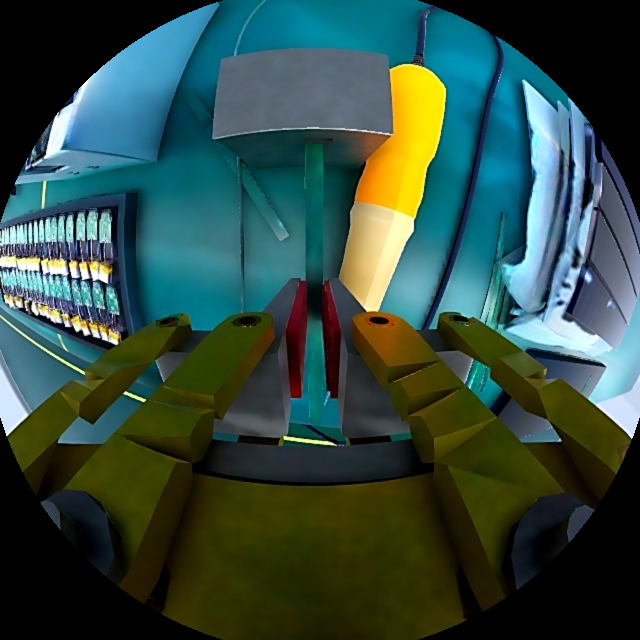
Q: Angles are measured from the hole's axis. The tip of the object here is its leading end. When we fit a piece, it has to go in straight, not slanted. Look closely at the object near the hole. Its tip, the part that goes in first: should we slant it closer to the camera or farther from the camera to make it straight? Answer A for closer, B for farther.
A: A

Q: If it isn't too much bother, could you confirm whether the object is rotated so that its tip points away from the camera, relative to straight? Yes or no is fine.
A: Yes

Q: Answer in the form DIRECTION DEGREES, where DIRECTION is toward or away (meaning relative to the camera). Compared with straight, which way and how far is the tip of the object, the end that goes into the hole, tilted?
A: away 5

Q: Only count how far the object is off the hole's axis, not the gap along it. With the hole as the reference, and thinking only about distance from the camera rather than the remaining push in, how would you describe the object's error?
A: Further from the camera than the target

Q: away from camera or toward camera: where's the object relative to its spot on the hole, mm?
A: away from camera, 3.6 mm

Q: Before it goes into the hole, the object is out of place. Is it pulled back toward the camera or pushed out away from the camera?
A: Pushed out

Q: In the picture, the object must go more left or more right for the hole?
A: More right

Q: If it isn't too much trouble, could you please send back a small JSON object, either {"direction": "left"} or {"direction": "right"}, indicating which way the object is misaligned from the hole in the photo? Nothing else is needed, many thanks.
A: {"direction": "left"}

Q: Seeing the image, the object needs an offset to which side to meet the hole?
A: The right
